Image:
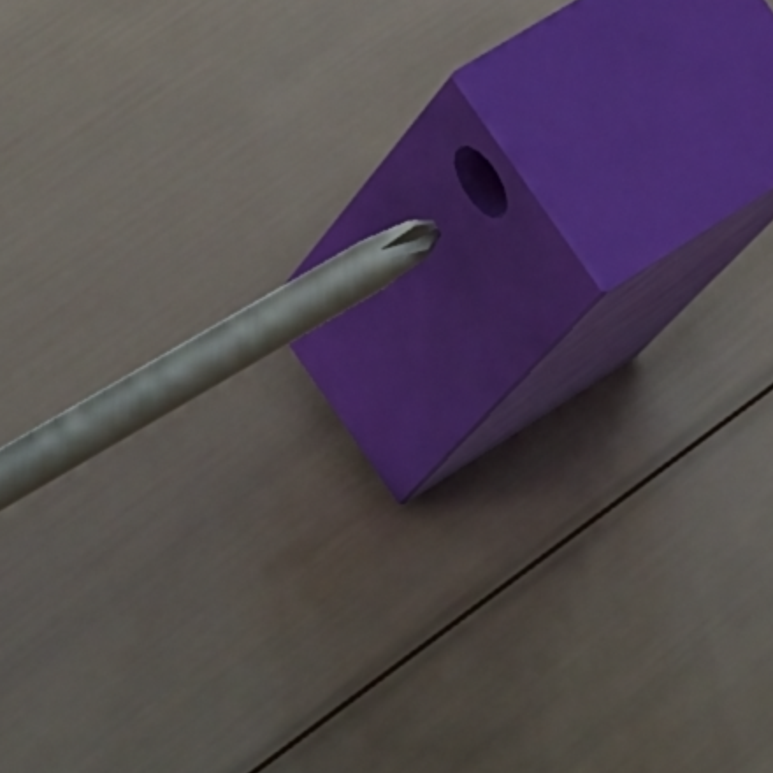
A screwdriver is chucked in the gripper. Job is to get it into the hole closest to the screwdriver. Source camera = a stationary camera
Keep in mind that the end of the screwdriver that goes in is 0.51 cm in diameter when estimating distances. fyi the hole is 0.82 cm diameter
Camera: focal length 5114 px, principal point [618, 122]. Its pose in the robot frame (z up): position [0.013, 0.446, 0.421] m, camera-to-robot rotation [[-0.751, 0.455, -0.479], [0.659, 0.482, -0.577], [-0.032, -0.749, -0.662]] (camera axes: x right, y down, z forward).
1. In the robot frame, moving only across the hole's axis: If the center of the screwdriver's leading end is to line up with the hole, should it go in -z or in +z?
+z
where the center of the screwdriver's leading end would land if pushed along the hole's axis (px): [490, 195]
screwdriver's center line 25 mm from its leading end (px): [236, 342]
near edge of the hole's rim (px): [496, 172]
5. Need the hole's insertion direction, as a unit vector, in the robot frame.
[-1.00, 0.00, 0.00]
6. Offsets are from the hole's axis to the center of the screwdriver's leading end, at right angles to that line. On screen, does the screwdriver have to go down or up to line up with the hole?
Up
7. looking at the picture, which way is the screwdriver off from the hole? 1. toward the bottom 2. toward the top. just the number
1
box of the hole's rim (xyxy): [454, 146, 507, 218]
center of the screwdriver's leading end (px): [436, 227]
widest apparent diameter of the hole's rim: 83 px
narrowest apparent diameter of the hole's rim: 37 px
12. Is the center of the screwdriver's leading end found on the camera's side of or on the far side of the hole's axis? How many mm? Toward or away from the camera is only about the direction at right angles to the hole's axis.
0.4 mm to the camera's side
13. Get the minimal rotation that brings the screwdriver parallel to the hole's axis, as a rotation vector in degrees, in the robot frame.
[0, 1, 1]
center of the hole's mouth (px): [480, 182]
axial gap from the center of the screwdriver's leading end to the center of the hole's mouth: 7.1 mm
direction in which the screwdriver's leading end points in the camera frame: [0.76, -0.44, 0.48]
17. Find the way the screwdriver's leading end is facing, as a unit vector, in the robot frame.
[-1.00, 0.01, -0.01]
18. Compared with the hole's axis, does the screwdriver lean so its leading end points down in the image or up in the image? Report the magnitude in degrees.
1 deg down
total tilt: 1 deg
